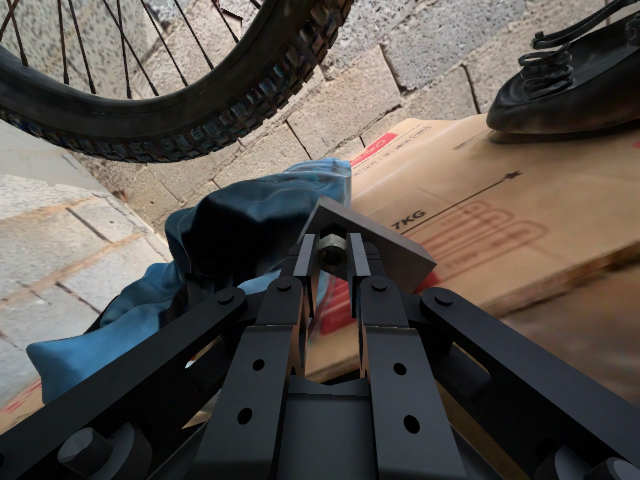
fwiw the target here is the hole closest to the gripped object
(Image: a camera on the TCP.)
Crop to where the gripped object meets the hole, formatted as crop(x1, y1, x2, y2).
crop(270, 200, 370, 300)
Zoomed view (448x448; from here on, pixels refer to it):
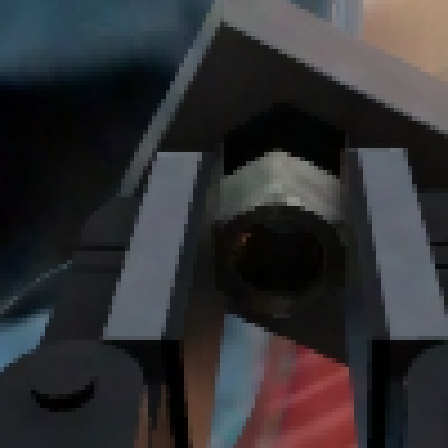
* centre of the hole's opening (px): (284, 170)
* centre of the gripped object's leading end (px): (279, 209)
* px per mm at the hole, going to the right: 7.4
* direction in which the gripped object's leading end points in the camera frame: [0.05, -0.48, 0.87]
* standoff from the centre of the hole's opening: 15.2 mm
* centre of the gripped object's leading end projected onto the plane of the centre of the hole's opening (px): (278, 158)
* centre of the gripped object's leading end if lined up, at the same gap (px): (285, 222)
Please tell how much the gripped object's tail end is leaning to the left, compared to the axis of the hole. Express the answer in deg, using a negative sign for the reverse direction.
1
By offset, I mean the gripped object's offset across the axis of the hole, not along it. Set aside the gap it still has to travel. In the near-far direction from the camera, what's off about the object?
It's too near the camera.
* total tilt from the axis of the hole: 4 degrees
